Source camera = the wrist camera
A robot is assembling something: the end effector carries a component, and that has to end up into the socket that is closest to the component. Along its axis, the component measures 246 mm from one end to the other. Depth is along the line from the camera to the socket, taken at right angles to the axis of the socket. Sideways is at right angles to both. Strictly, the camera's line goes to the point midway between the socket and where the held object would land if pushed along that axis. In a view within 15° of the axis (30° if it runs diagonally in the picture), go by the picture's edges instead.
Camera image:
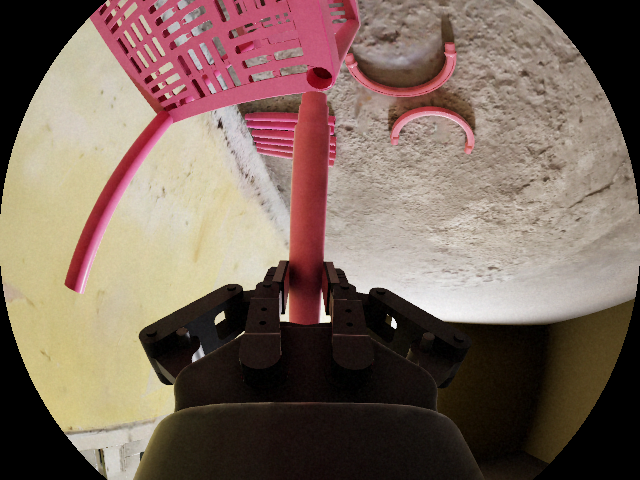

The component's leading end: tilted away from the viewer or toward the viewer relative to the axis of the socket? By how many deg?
toward, 30°

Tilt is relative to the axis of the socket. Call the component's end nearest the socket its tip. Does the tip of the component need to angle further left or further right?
Further right

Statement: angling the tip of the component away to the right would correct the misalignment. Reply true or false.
true
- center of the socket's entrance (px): (319, 78)
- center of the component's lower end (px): (314, 96)
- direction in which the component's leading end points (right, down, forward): [0.05, -0.98, -0.20]
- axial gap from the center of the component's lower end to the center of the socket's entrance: 30.8 mm
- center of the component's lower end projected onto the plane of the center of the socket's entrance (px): (323, 79)
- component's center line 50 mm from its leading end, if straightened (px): (294, 139)
